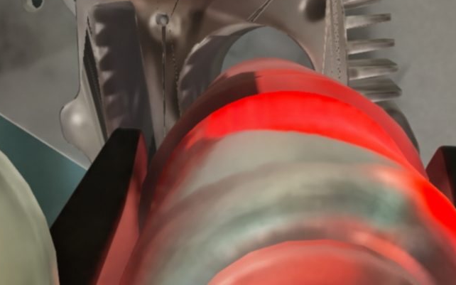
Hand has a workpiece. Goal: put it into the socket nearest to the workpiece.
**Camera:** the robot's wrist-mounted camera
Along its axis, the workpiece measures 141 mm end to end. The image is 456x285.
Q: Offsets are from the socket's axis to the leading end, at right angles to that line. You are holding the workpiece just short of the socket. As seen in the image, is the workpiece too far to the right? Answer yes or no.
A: Yes
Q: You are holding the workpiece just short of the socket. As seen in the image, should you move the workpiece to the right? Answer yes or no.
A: No
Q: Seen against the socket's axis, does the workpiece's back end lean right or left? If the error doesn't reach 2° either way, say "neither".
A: right
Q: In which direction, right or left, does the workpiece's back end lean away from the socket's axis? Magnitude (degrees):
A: right, 9°
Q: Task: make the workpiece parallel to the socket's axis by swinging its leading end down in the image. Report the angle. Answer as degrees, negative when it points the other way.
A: 0
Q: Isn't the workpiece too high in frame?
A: No
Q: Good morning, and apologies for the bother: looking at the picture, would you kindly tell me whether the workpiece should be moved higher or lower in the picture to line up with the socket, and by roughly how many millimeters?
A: Higher, by 10 mm
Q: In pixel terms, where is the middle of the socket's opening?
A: (247, 94)
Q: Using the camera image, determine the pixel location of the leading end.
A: (267, 131)
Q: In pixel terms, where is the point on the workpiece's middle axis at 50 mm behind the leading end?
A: (274, 163)
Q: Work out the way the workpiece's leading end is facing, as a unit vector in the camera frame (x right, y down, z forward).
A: [-0.03, -0.12, 0.99]
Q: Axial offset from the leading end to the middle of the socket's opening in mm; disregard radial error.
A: Can't tell exactly when looking along the axis: probably 11 to 33 mm. A side view would settle it.
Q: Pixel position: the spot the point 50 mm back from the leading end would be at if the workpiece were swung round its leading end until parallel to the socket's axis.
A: (241, 164)
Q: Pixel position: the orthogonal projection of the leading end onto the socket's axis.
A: (238, 99)
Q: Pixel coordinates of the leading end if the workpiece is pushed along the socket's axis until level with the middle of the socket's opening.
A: (274, 123)
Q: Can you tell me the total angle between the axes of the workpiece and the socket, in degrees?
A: 9°
